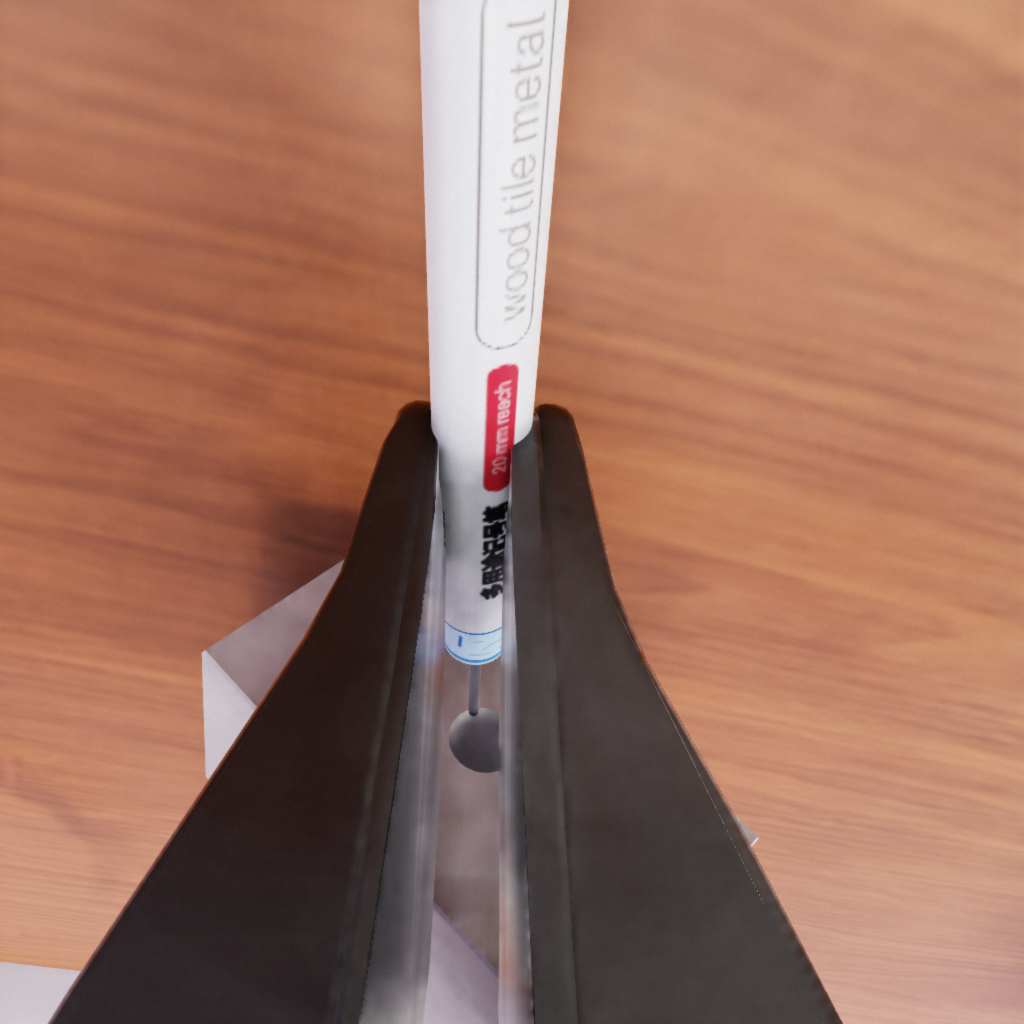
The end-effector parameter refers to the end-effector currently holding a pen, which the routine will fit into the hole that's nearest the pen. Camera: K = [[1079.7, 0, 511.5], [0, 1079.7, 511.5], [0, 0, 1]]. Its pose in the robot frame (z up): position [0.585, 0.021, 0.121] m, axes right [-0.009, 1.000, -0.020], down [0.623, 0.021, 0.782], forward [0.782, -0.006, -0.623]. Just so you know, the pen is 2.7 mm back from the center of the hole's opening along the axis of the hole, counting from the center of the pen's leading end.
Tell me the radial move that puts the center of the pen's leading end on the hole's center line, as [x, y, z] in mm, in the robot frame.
[0.4, 2.2, 2.8]

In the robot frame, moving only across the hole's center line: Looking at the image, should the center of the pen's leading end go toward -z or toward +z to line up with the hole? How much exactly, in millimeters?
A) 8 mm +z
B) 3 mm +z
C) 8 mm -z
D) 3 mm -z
B

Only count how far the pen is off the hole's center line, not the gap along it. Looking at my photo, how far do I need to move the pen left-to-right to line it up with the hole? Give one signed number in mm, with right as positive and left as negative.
+3 mm

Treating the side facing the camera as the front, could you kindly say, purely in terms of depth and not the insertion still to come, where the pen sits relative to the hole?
Behind it

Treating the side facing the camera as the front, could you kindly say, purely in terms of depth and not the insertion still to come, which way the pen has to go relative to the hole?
Toward the front

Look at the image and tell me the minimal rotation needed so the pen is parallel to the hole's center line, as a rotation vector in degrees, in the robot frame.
[0, -1, -9]

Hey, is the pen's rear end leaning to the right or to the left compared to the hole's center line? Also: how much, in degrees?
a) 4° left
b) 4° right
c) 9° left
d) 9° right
c

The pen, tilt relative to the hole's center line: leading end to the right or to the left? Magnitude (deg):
9° right

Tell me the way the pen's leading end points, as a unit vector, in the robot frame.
[1.00, -0.03, -0.02]

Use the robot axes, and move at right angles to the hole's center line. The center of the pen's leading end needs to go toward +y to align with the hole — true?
Yes

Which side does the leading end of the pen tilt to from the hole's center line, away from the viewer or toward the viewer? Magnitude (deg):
4° away

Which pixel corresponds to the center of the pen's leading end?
[473, 713]

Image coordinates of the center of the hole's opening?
[483, 739]

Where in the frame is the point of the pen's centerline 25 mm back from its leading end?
[475, 631]

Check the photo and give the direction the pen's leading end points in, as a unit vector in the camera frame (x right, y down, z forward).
[-0.04, 0.61, 0.79]

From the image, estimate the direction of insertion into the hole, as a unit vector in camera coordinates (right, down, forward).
[-0.20, 0.61, 0.77]

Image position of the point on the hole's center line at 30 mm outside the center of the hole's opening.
[524, 641]

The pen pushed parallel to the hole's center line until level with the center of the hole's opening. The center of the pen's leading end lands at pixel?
[470, 721]
